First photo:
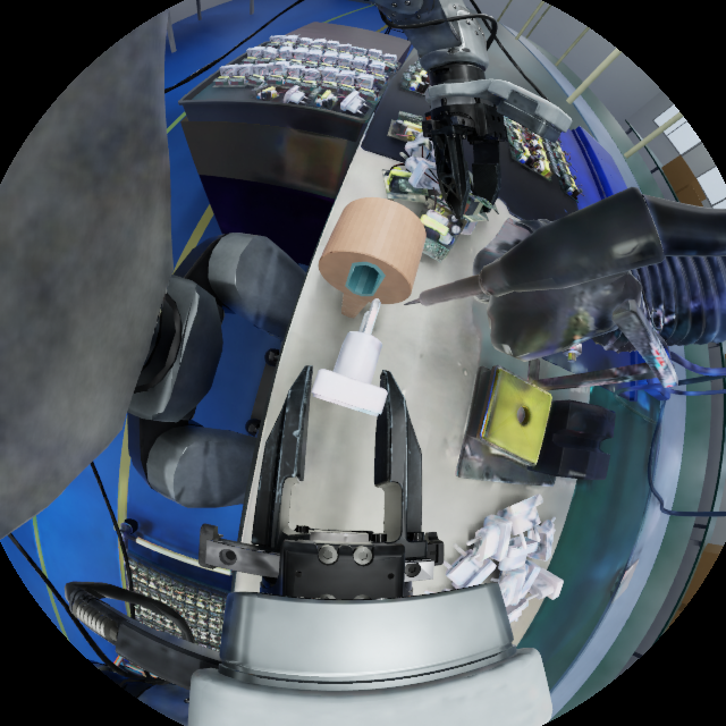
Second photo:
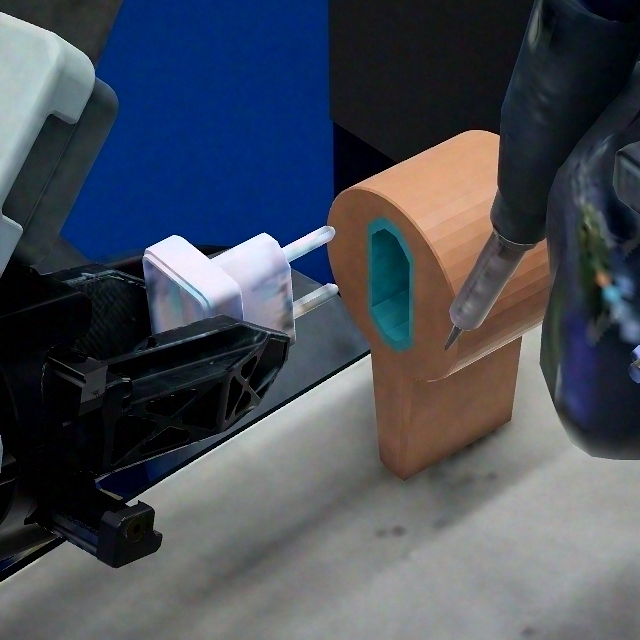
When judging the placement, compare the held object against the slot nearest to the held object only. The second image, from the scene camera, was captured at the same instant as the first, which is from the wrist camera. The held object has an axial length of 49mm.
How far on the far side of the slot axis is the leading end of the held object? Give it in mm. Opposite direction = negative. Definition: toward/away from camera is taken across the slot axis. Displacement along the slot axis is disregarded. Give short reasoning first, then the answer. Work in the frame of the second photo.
The second photo: leading end at [334, 259], slot at [390, 285]
The first photo: leading end at [373, 306], slot at [363, 280]
Let g be the gap along the axis, d the offset away from the second photo's camera, and s the offset downward in the second photo
s ≈ -12.8 mm
In the second photo it looks 9.6 mm out along the axis: 0.87 g + 0.49 d + 0.01 s = 9.6
In the first photo it looks 8.2 mm across the axis (right is positive): -0.73 d + 0.69 s = 8.2
Solving: g = 24.3 mm, d = -23.3 mm
Answer: -23.3

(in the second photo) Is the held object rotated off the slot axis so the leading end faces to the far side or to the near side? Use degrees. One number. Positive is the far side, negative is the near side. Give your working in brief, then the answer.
Leading end at [334, 259]
30 mm back along its center line: [240, 309]
If it were straight, that would be at [239, 306]
The difference has a component of 0.9 px to the far side
At about 1.74 px/mm, that's 0.9 / 1.74 = 0.5 mm
Its rear end leans asin(0.5 / 30) = 1° that way, so its leading end points to the near side
Answer: -1

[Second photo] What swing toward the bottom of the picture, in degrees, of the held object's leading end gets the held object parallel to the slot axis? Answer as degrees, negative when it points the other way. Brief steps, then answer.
Leading end at [334, 259]
30 mm back along its center line: [240, 309]
If it were straight, that would be at [239, 306]
The difference has a component of 3.0 px toward the bottom of the picture
At about 4.02 px/mm, that's 3.0 / 4.02 = 0.7 mm
Its rear end leans asin(0.7 / 30) = 1° that way, so its leading end points toward the top of the picture
Answer: 1
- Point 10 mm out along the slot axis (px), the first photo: [358, 295]
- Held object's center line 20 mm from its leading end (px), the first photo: [360, 345]
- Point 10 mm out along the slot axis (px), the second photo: [361, 300]
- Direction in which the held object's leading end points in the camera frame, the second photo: [0.79, -0.43, 0.44]
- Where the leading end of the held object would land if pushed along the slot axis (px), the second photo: [407, 222]
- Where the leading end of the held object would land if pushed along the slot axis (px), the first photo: [386, 265]
